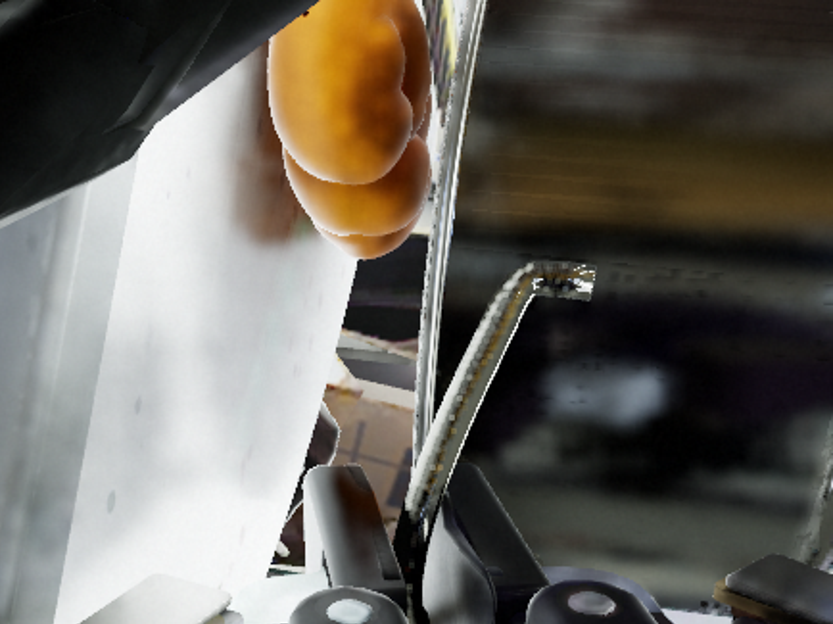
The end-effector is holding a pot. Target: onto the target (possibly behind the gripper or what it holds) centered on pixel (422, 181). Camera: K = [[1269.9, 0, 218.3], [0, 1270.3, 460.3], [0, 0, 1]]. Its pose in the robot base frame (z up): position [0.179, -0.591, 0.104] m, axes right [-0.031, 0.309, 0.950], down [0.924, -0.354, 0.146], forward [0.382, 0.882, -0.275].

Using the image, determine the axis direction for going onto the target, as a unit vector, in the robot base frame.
[0.00, 0.00, -1.00]

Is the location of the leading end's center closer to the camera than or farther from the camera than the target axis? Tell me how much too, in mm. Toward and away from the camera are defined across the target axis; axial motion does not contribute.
Unclear from this view: probably between 10 mm closer and 0 mm. A closer look or another angle would help.

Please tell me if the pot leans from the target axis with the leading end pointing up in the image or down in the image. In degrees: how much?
0.2° down

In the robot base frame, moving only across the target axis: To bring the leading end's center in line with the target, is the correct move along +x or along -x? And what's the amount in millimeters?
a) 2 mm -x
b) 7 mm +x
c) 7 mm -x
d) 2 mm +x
c

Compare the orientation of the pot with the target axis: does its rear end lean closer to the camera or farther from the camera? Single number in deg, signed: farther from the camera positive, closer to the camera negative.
-1.0

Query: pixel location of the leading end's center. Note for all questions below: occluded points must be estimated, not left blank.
[487, 234]

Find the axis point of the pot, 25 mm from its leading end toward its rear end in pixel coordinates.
[634, 248]

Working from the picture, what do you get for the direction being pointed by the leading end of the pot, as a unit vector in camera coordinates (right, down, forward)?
[-0.95, -0.14, 0.29]

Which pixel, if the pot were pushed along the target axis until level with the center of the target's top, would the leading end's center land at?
[413, 227]

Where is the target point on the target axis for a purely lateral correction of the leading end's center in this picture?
[495, 187]
